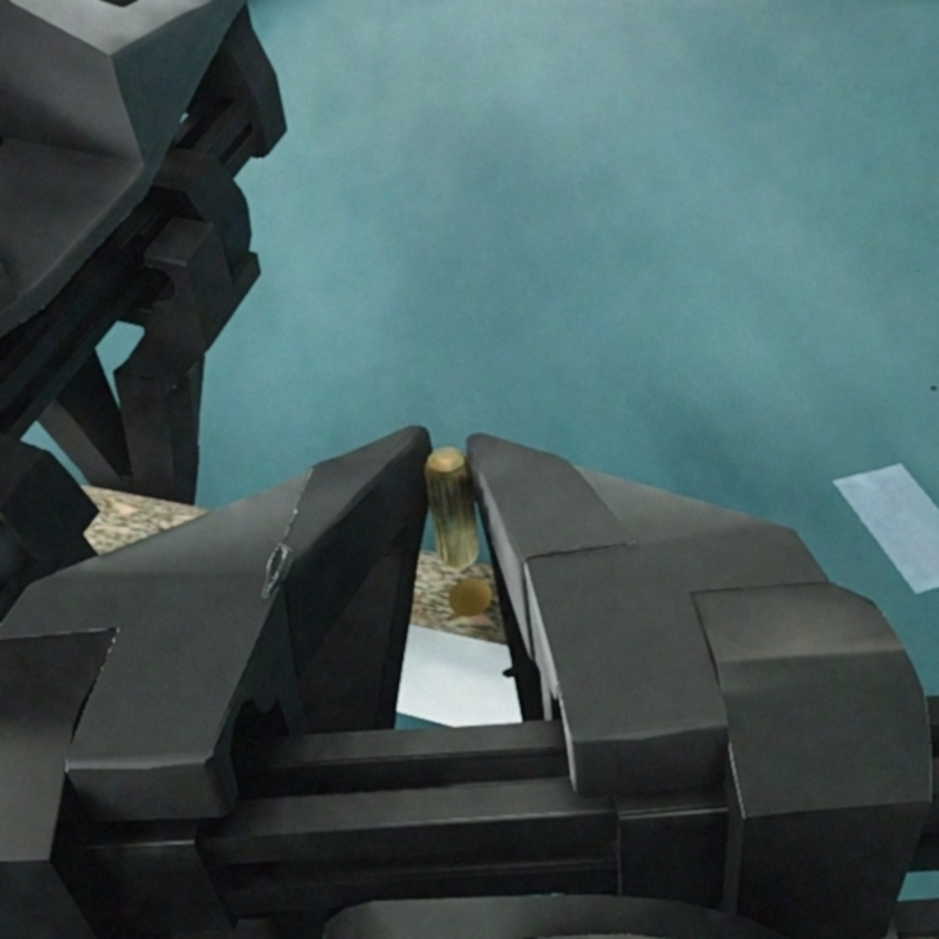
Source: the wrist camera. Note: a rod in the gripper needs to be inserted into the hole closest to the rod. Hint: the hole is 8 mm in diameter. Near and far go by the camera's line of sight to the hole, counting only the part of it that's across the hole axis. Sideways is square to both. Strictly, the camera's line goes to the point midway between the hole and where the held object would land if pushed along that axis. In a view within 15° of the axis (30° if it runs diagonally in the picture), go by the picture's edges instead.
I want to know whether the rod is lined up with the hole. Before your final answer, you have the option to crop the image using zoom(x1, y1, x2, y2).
zoom(320, 410, 560, 650)
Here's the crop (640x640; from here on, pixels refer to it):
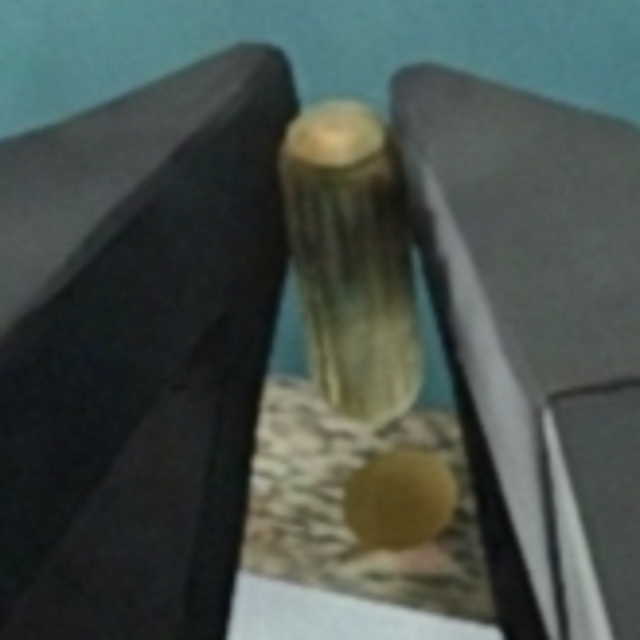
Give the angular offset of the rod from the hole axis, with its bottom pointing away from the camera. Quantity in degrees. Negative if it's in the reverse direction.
-6
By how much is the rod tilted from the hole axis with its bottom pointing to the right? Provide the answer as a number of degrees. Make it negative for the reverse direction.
-10
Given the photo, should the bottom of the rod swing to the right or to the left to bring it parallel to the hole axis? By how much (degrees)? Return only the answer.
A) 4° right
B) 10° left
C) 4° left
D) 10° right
D
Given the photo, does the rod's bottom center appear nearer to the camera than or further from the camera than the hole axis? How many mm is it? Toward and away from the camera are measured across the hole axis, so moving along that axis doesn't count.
6 mm further
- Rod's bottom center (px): (370, 392)
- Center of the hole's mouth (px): (398, 500)
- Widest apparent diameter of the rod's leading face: 104 px
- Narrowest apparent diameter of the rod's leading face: 78 px
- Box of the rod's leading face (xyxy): [318, 354, 421, 432]
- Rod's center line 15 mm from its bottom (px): (350, 240)
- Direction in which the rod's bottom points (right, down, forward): [0.08, 0.72, 0.68]
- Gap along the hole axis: 4 mm
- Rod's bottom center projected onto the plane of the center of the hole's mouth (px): (382, 421)
